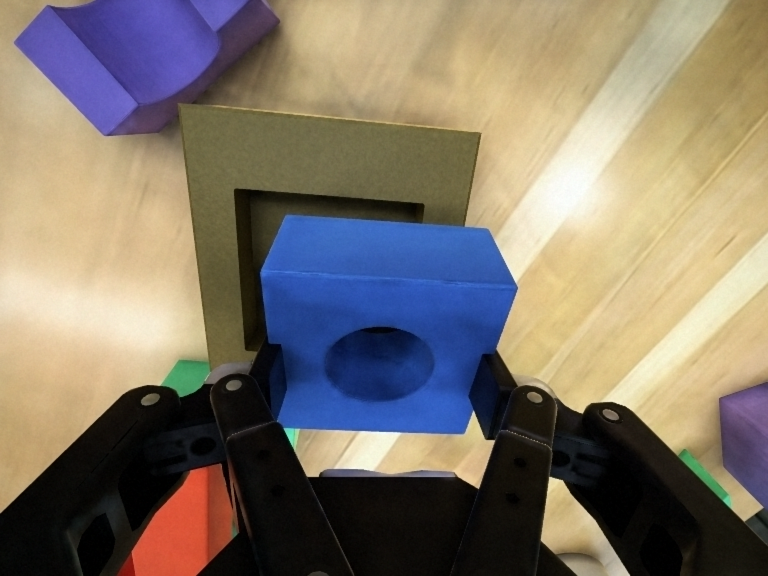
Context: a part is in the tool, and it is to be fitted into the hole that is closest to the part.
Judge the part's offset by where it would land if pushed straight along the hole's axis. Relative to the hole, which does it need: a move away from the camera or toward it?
toward

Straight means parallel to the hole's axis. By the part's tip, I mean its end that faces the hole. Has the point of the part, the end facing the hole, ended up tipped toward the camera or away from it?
Toward the camera

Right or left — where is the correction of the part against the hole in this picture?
Left
